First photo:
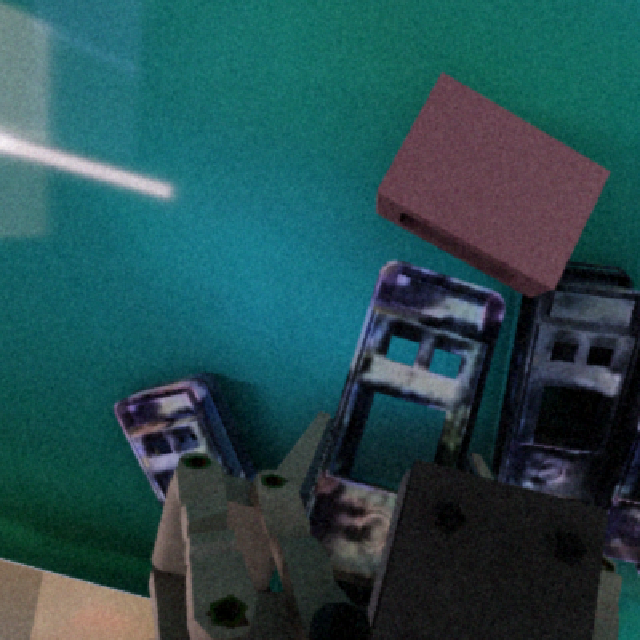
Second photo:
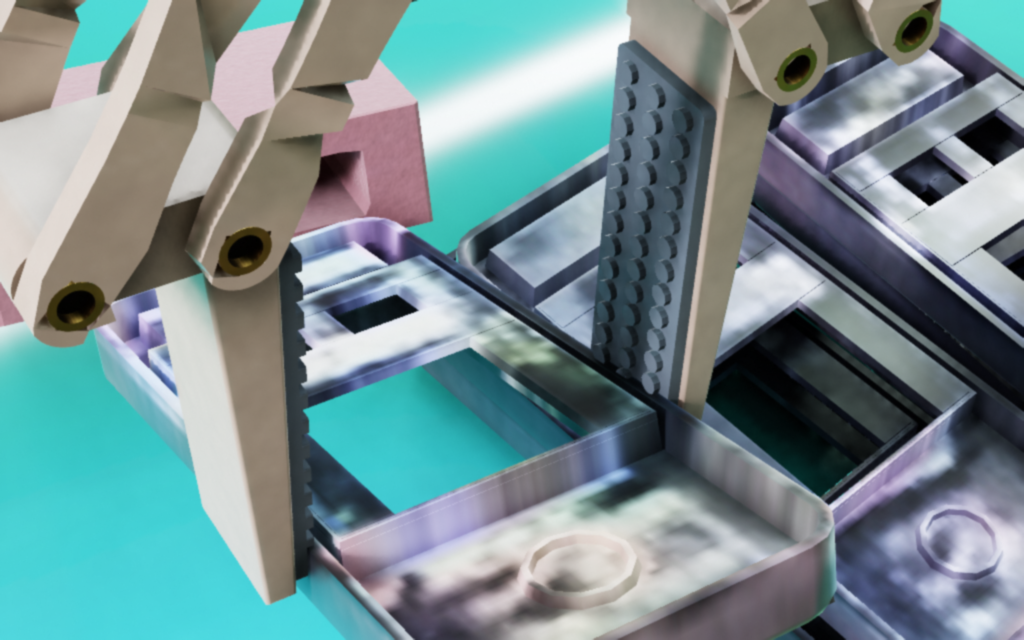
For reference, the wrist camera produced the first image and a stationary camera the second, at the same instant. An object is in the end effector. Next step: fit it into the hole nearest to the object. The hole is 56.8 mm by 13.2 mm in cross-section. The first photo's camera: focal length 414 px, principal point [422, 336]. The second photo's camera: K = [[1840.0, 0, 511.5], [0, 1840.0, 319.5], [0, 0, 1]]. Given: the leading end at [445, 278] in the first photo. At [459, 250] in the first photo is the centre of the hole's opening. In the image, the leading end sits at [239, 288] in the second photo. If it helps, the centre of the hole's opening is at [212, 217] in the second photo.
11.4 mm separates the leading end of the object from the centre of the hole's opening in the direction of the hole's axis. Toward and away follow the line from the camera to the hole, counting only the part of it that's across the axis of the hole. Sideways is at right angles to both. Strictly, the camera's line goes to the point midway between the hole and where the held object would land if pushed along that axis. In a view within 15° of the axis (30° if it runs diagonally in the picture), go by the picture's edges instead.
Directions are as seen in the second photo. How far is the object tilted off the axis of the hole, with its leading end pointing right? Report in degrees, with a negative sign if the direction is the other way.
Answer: -11
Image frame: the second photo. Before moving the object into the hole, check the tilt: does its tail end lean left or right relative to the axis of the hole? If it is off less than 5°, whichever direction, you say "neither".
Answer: right
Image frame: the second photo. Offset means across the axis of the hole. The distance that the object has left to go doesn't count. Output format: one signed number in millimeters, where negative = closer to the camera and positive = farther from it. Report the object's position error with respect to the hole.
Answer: 8.9
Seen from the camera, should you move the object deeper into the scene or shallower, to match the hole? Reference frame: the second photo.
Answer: Shallower
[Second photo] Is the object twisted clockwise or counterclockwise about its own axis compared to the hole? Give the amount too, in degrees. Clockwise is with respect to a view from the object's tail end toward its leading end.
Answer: 0°
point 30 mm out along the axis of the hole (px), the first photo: [427, 313]
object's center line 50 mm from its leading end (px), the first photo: [413, 389]
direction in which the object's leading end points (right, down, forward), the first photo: [0.27, -0.95, 0.12]
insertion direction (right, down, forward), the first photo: [0.45, -0.88, 0.11]
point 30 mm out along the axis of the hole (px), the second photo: [251, 287]
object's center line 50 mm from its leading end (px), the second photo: [369, 397]
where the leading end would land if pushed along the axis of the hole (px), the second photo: [225, 262]
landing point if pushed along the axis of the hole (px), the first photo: [456, 256]
